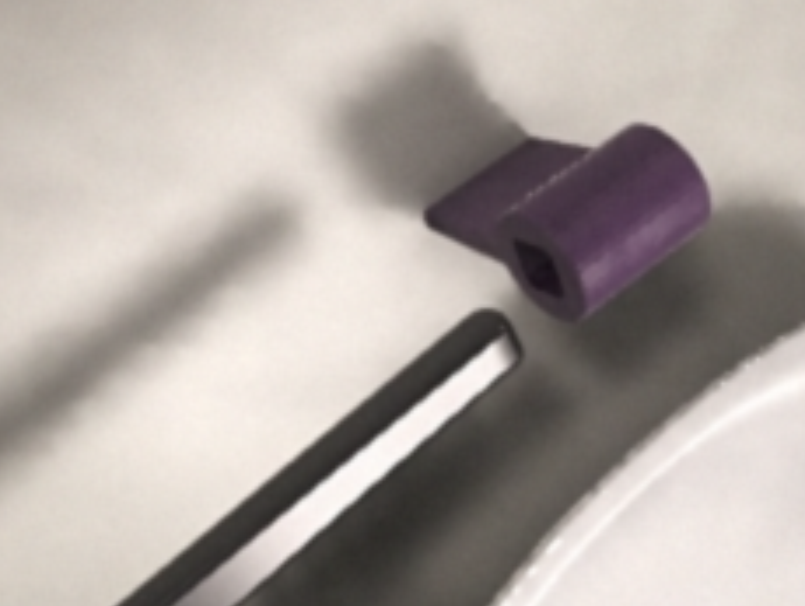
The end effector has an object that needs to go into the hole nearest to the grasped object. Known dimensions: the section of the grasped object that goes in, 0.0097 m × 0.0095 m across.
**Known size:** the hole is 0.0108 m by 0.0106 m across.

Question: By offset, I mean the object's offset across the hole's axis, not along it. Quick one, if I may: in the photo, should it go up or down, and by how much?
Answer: Up, 4.7 mm

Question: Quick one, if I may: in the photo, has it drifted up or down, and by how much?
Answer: Down, 4.7 mm

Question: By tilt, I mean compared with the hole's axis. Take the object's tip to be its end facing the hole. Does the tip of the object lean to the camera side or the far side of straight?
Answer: It leans to the camera side, by 2°.

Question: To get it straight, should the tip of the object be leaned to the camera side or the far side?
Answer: Lean it 2° to the far side.

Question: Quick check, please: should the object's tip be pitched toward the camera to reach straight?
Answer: No

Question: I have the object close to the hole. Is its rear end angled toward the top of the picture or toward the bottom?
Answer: Bottom
